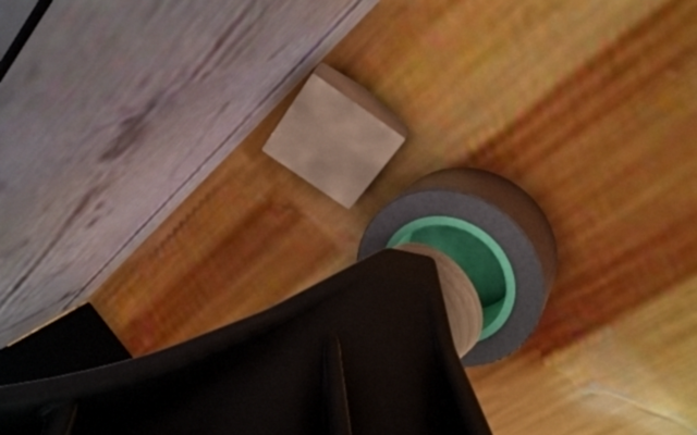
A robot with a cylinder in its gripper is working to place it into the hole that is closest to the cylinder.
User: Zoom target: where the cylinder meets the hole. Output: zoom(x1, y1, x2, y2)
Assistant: zoom(360, 140, 610, 390)
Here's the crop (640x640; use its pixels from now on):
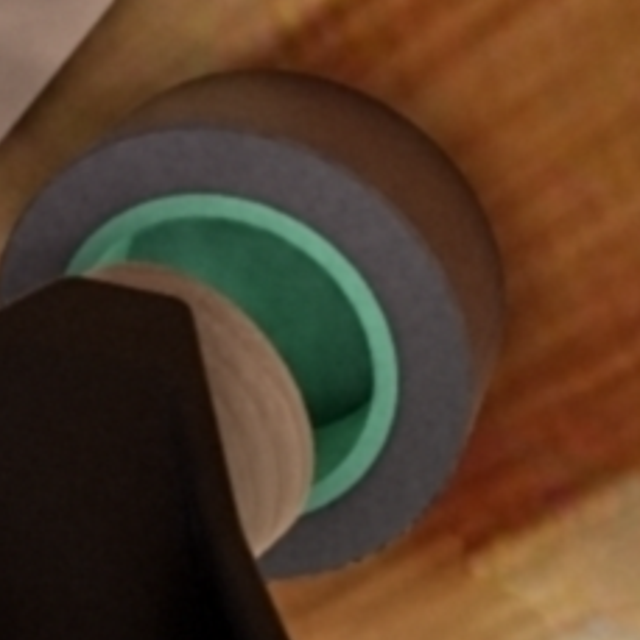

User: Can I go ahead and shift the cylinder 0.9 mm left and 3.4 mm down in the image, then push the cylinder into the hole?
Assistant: No. Tilt the cylinder's rear end 17° right and 7° up in the image, pivoting on its leading end. Then make that move, and slide it straight in.

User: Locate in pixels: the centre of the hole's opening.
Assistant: (216, 363)

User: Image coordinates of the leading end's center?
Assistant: (174, 407)

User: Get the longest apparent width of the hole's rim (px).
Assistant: 317

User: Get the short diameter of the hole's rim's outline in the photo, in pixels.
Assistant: 271

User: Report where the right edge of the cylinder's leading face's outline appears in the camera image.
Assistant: (315, 463)

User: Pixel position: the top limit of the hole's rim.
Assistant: (224, 217)

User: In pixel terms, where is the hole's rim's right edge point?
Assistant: (373, 391)

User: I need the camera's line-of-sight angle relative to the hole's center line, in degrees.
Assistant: 29

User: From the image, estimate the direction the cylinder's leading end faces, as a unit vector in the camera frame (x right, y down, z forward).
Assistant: [0.65, -0.38, 0.66]

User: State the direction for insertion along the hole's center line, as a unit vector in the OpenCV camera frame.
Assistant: [0.41, -0.32, 0.86]

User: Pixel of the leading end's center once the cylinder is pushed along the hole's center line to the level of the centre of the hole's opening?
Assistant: (226, 335)

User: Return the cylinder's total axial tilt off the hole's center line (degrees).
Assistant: 18
